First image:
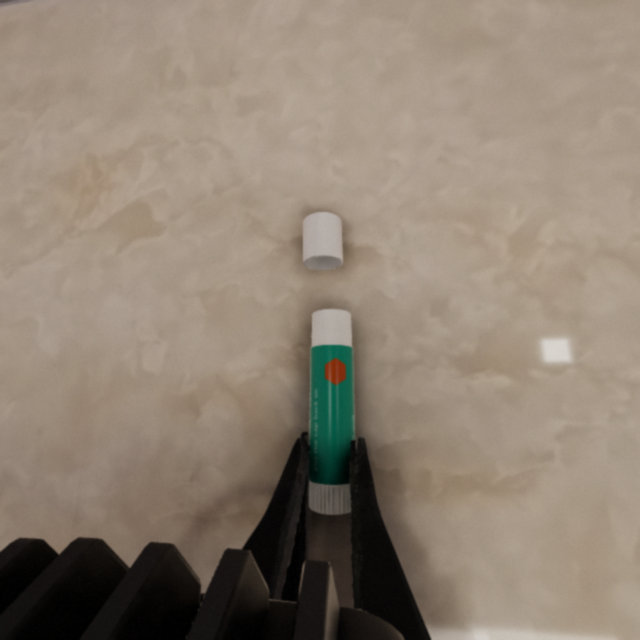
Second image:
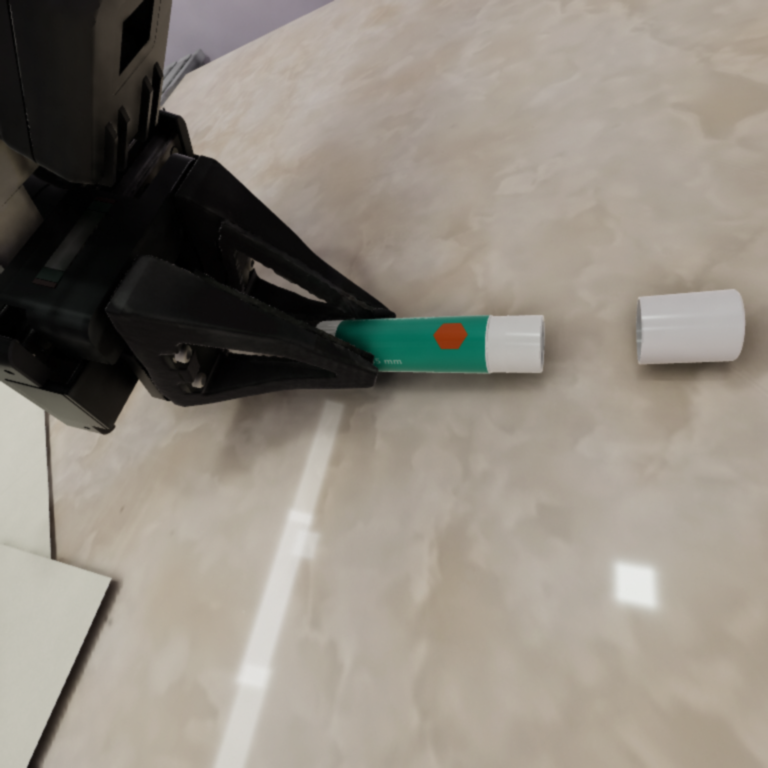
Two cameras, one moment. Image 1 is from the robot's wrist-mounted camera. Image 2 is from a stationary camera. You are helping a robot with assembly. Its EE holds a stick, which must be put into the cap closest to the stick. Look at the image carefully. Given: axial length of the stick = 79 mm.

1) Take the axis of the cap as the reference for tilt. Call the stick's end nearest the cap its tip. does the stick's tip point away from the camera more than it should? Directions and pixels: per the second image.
yes

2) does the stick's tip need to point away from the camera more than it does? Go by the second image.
no

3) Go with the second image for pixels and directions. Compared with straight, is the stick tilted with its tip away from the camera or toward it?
It's tilted with its tip away from the camera.

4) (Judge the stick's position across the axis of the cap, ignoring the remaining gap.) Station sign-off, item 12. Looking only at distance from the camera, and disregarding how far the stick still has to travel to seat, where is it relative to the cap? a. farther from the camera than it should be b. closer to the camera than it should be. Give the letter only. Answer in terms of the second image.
b

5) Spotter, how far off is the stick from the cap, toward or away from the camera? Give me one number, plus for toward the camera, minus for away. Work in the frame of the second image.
+3.4 mm

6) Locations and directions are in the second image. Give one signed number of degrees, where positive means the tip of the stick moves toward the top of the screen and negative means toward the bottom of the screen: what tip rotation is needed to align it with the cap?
3

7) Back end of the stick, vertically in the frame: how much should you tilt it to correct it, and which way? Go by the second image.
3°, down

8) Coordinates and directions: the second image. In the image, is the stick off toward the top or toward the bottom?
Bottom

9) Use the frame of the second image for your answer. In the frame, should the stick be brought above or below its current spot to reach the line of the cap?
Above
